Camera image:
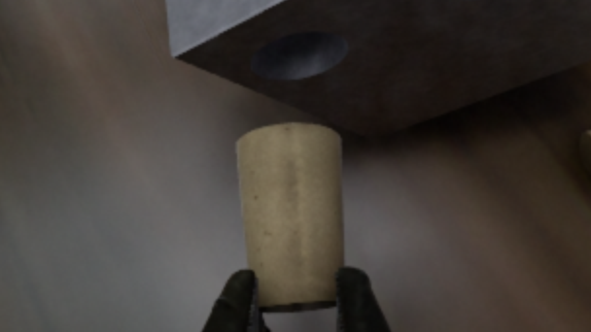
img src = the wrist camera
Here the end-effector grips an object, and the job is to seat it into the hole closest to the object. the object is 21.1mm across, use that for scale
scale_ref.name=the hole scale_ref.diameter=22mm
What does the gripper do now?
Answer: Swing the object's tail end 7° right and 4° farther from the camera, pivoting on its leading end. Shift the object 5.8 mm right and 2.0 mm farther from the camera. Then guide it straight in.

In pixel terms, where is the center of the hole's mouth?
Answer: (299, 57)

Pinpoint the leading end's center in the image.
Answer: (288, 143)

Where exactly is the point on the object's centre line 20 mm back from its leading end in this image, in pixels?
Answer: (294, 245)

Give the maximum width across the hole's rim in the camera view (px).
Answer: 100

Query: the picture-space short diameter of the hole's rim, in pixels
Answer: 45

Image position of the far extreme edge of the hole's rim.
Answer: (302, 78)

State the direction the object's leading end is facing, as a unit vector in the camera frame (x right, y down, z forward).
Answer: [-0.08, -0.86, 0.50]

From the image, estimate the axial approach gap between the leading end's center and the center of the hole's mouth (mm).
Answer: 19.4

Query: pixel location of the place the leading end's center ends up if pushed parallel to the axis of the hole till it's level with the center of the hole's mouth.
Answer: (272, 59)
